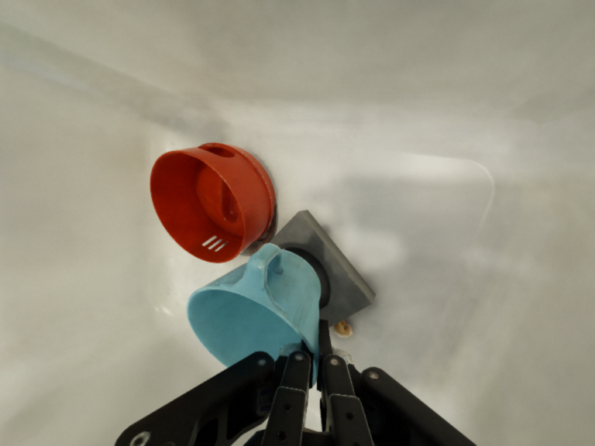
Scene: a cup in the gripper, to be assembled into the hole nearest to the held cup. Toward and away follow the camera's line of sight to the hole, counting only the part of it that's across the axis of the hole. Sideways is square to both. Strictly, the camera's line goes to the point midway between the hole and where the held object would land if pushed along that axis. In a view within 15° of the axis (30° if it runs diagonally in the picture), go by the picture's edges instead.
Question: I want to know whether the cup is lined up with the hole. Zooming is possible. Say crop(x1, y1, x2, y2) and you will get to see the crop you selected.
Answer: crop(170, 160, 360, 350)
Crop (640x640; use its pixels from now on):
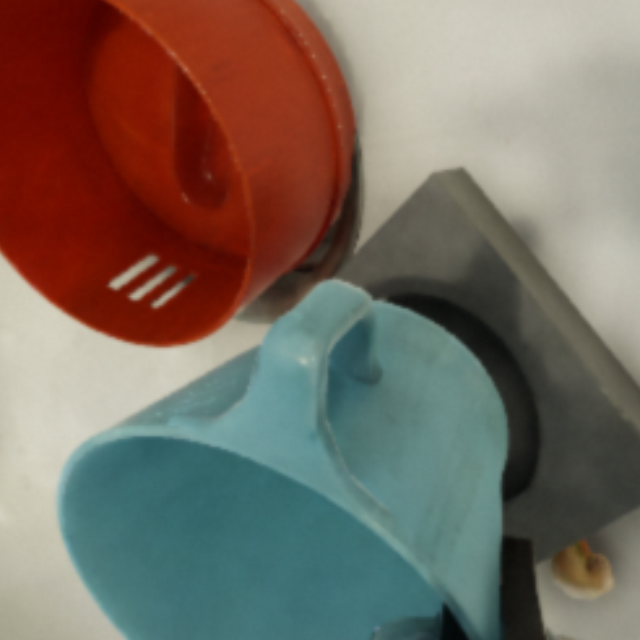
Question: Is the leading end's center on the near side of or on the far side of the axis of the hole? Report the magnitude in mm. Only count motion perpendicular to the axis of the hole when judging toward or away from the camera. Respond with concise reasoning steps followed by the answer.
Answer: Leading end at (389, 399), hole at (425, 412)
Gap along the axis ≈ 20.1 mm
Pushed straight in, it lands at (426, 374)
Its miss has a component of 22.0 px to the near side
Scale that way ≈ 2.67 px/mm
Offset = 22.0 / 2.67 = 8.2 mm
So: 8.2 mm to the near side
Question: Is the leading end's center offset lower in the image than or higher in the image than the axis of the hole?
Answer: Higher
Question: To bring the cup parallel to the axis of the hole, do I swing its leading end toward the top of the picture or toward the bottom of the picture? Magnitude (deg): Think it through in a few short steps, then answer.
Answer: Leading end at (389, 399)
50 mm back along its center line: (297, 556)
If it were straight, that would be at (261, 485)
The difference has a component of 78.8 px toward the bottom of the picture
At about 4.86 px/mm, that's 78.8 / 4.86 = 16.2 mm
Its back end leans asin(16.2 / 50) = 19° that way, so its leading end points toward the top of the picture
So: 19 deg down
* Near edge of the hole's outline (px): (511, 351)
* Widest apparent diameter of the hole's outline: 251 px
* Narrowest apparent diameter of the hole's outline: 193 px
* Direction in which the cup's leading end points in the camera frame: [0.35, -0.44, 0.83]
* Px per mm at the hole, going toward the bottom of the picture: 3.4
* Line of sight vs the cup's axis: 49 deg
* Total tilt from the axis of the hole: 20 deg
